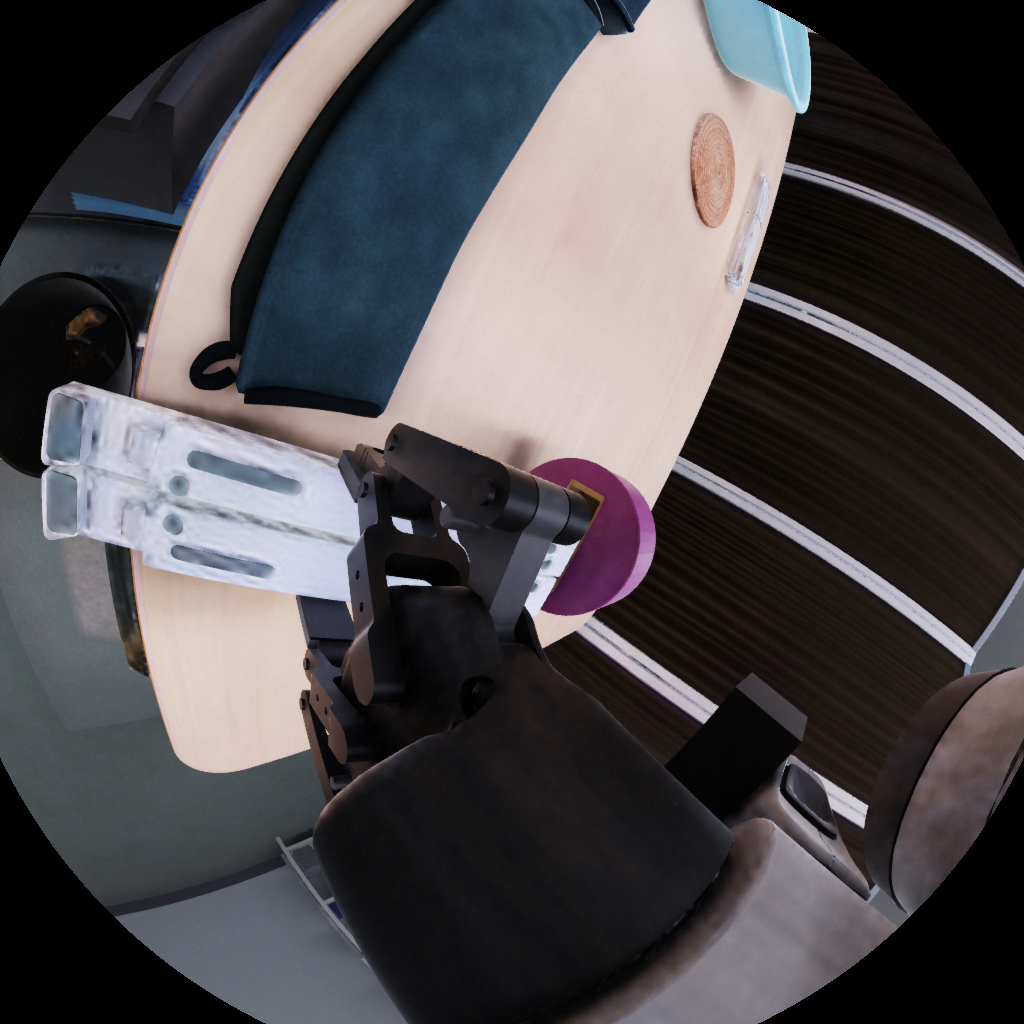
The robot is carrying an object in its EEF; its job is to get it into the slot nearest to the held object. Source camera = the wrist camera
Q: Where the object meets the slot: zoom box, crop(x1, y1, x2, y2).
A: crop(250, 170, 800, 720)
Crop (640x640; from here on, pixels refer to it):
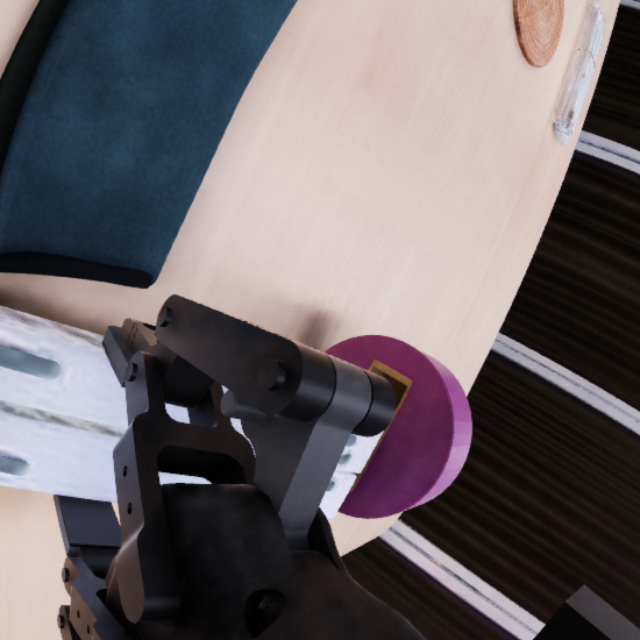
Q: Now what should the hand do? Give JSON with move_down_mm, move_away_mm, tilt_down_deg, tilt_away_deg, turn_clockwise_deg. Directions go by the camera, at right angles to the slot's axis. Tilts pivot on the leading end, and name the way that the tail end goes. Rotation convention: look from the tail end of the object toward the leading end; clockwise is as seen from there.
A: {"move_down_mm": -23.1, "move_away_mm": -4.6, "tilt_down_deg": 9, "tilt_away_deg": -13, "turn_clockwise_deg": -1}
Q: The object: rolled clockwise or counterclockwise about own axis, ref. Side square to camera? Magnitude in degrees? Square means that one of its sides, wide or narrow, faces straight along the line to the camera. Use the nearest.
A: 27° clockwise
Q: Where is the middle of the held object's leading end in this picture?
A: (348, 467)
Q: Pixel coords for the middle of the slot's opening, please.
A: (363, 426)
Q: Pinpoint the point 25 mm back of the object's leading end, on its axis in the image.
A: (316, 462)
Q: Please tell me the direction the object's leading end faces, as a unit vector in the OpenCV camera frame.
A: [0.72, 0.21, 0.66]
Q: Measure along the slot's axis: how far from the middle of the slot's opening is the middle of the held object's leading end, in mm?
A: 11 mm
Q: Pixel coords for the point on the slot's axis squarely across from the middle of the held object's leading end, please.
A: (354, 425)
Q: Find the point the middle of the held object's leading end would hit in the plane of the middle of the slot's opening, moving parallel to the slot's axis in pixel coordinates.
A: (357, 466)
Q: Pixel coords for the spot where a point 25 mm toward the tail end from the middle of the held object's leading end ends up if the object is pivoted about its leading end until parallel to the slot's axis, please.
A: (324, 469)
